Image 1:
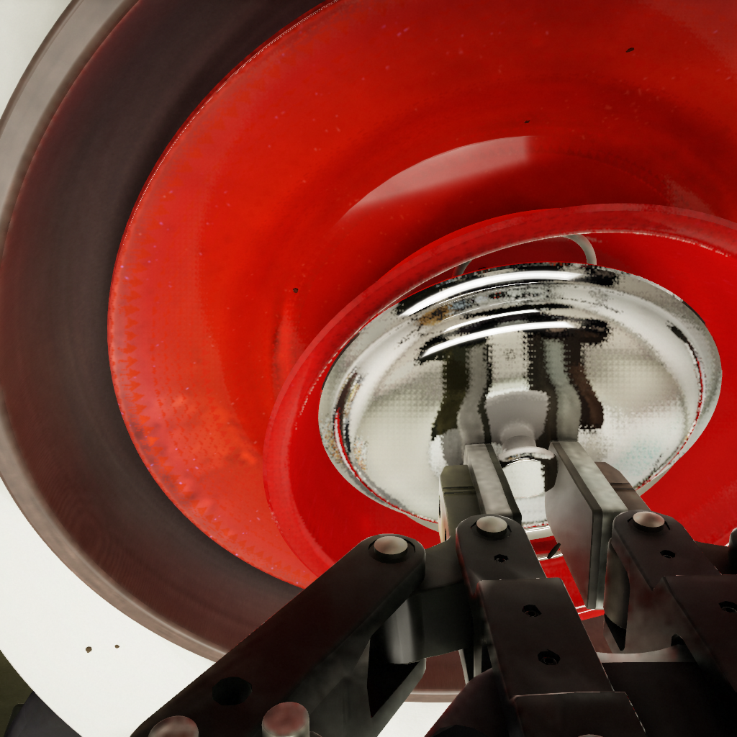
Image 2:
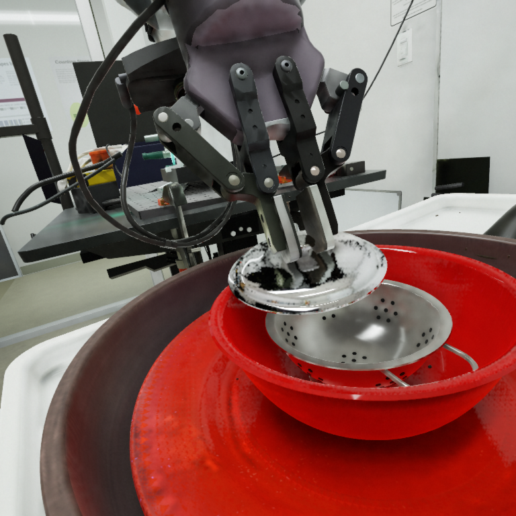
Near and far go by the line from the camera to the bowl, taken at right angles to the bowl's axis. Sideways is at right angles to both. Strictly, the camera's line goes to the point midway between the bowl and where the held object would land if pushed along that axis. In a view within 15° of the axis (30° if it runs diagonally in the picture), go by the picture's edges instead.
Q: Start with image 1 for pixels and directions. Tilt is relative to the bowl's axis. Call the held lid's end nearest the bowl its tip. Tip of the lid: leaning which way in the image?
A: Right

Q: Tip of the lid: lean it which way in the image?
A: Left

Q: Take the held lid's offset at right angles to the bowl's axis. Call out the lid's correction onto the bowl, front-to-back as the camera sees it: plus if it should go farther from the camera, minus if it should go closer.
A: +33.3 mm

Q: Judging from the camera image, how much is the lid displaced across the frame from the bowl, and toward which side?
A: 4.3 mm toward the left

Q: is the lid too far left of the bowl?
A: yes

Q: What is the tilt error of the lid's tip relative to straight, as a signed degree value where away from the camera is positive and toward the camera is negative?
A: -6°
